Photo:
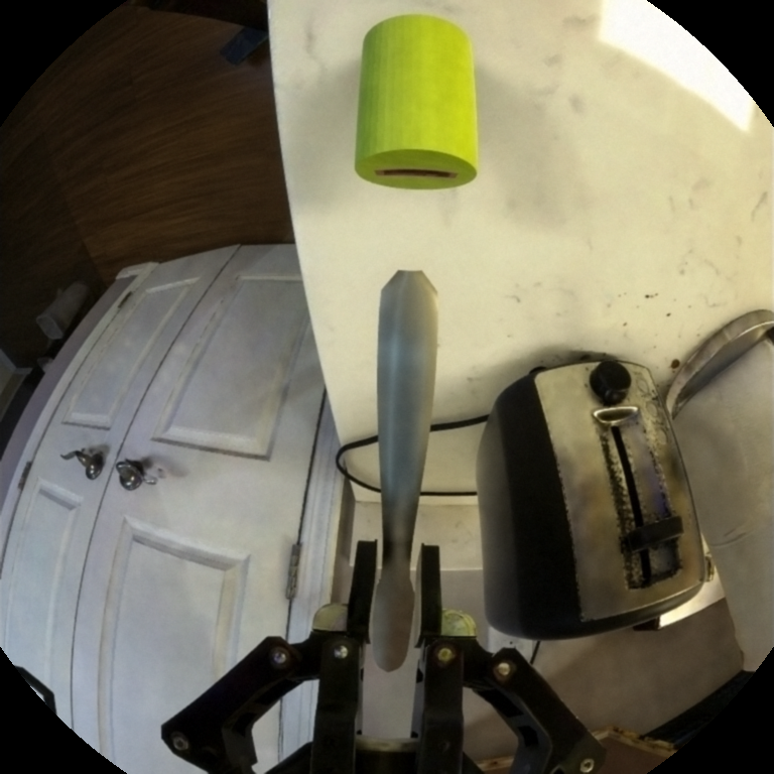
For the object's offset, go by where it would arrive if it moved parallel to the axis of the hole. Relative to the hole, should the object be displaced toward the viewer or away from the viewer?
Toward the viewer
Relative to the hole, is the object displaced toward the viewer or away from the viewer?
Away from the viewer
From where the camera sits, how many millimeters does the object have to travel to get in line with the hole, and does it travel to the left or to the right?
0.9 mm, to the right
